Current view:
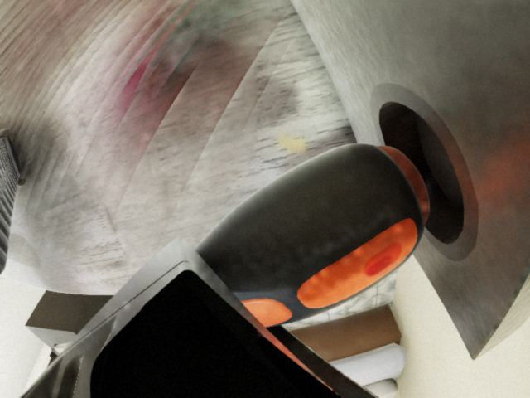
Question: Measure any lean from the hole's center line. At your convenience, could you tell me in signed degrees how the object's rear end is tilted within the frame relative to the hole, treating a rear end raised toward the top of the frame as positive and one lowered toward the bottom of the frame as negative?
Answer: -5.3°

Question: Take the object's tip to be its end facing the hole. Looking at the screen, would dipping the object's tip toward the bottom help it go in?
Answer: Yes

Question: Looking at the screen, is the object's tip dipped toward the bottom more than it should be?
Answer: No
